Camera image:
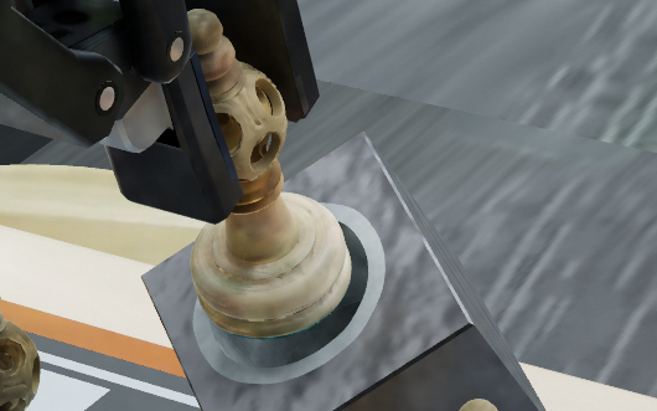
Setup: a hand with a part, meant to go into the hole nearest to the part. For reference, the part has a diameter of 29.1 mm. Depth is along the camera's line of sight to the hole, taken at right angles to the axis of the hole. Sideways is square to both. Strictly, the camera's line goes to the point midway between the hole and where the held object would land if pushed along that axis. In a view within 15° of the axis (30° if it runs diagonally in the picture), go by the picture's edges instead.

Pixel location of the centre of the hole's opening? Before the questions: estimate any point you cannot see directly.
(288,291)

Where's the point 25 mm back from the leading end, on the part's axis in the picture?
(248,191)

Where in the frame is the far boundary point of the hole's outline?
(246,242)

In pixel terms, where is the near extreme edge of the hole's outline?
(331,342)

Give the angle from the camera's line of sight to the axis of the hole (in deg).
42.6

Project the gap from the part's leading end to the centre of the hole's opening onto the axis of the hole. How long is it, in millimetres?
5.4 mm

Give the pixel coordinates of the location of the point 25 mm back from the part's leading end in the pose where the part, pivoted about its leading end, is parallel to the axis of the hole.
(215,209)

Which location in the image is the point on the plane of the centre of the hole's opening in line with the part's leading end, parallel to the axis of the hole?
(289,297)

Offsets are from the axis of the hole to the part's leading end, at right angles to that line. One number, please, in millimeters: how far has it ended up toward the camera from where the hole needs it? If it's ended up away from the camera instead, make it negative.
+1.4 mm

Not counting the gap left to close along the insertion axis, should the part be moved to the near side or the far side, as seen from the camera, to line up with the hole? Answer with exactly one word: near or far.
far

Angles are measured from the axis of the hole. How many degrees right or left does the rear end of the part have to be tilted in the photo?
15.4° left.

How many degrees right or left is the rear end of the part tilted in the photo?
15.4° right.
